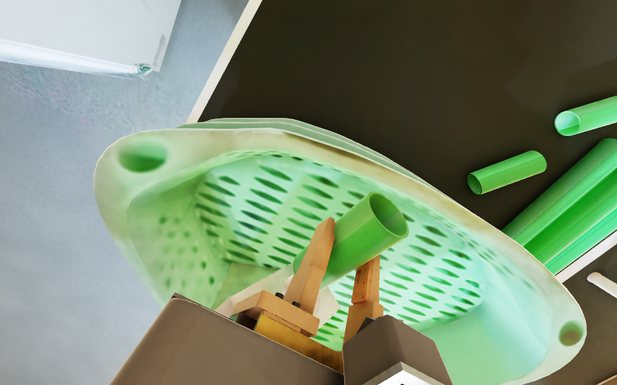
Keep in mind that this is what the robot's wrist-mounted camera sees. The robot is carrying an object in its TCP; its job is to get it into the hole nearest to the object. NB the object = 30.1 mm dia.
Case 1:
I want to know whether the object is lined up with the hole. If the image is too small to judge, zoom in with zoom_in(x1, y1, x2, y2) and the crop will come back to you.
zoom_in(260, 180, 430, 350)
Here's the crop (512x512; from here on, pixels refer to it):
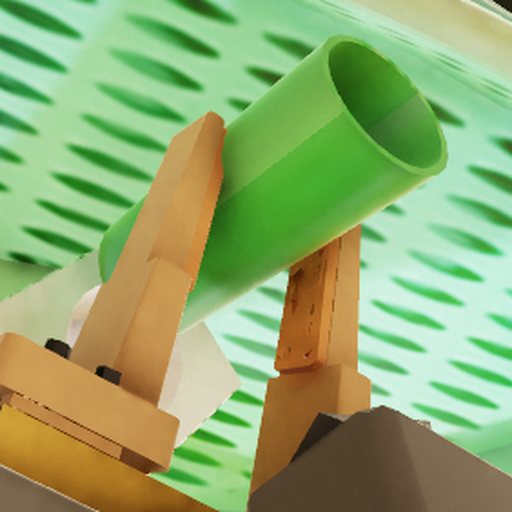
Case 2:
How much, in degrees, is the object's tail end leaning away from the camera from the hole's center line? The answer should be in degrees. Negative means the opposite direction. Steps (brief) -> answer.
Leading end at (152, 273)
50 mm back along its center line: (290, 171)
If it were straight, that would be at (291, 176)
The difference has a component of 1.7 px further from the camera
At about 2.86 px/mm, that's 1.7 / 2.86 = 0.6 mm
Its tail end leans asin(0.6 / 50) = 1° that way, so its leading end points nearer to the camera
Final answer: +1
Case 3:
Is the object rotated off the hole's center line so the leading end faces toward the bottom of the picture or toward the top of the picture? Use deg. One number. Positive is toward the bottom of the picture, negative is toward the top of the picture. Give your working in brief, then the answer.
Leading end at (152, 273)
50 mm back along its center line: (290, 171)
If it were straight, that would be at (291, 176)
The difference has a component of 4.4 px toward the top of the picture
At about 5.16 px/mm, that's 4.4 / 5.16 = 0.9 mm
Its tail end leans asin(0.9 / 50) = 1° that way, so its leading end points toward the bottom of the picture
Final answer: +1
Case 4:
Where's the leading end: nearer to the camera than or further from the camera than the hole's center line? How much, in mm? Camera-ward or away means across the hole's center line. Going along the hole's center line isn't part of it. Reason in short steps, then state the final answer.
Leading end at (152, 273), hole at (126, 349)
Gap along the axis ≈ 15.2 mm
Pushed straight in, it lands at (119, 296)
Its miss has a component of 19.7 px further from the camera
Scale that way ≈ 3.24 px/mm
Offset = 19.7 / 3.24 = 6.1 mm
Final answer: 6.1 mm further
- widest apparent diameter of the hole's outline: 146 px
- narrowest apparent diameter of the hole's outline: 110 px
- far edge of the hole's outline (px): (169, 319)
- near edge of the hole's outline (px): (77, 384)
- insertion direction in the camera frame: [-0.55, 0.59, 0.59]
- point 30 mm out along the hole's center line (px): (199, 305)
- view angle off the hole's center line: 37 deg
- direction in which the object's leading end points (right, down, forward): [-0.55, 0.60, 0.58]
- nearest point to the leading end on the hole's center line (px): (161, 328)
